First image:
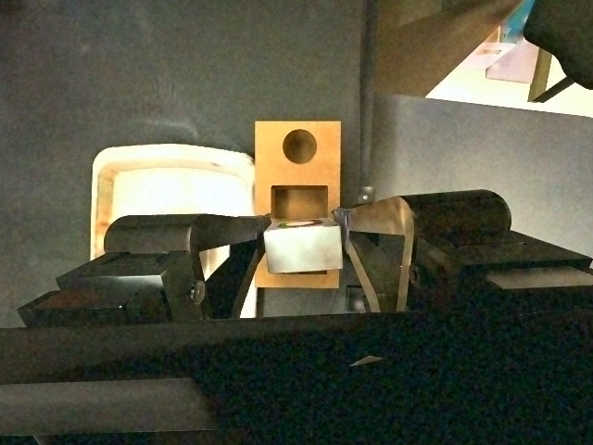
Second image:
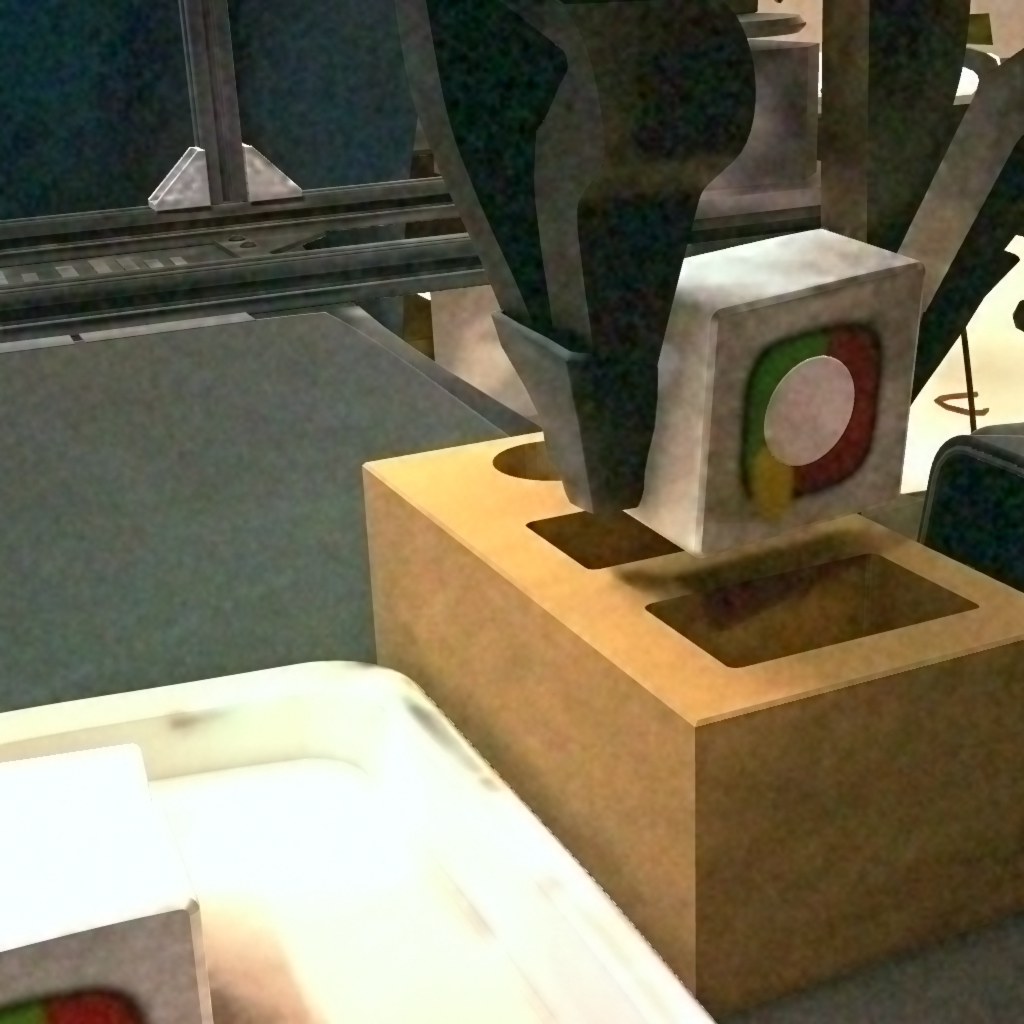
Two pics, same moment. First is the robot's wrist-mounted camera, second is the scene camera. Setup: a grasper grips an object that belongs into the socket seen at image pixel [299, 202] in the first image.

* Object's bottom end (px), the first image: (302, 235)
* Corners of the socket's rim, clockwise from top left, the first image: (271, 185), (328, 185), (327, 219), (270, 219)
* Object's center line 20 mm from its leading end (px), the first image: (302, 242)
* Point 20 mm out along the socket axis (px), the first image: (299, 199)
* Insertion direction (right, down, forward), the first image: [0.01, -0.03, 1.00]
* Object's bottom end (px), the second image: (756, 505)
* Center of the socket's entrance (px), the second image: (667, 523)
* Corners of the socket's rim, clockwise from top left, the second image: (521, 523), (733, 481), (815, 522), (590, 571)
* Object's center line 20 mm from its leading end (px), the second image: (763, 376)
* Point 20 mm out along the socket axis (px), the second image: (666, 403)
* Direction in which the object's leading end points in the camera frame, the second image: [0.01, 0.91, 0.42]
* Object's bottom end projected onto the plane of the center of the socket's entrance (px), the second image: (755, 565)
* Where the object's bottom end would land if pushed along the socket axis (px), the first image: (301, 234)
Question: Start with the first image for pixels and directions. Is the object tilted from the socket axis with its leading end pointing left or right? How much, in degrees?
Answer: 0.7 deg right
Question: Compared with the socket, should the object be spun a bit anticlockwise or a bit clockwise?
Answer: clockwise
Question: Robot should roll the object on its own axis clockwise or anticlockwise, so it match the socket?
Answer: clockwise
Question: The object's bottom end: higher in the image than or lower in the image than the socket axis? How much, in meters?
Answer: 0.0227 m lower
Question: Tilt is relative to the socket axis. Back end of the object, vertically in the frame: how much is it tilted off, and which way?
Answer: 5.7°, down
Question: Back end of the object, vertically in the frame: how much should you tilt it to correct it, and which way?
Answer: 5.7°, up
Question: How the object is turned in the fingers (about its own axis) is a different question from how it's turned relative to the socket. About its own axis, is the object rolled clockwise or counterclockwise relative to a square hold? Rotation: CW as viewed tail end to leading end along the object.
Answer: Counterclockwise
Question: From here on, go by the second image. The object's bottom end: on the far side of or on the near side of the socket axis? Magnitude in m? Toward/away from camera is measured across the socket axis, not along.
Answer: 0.0183 m to the near side
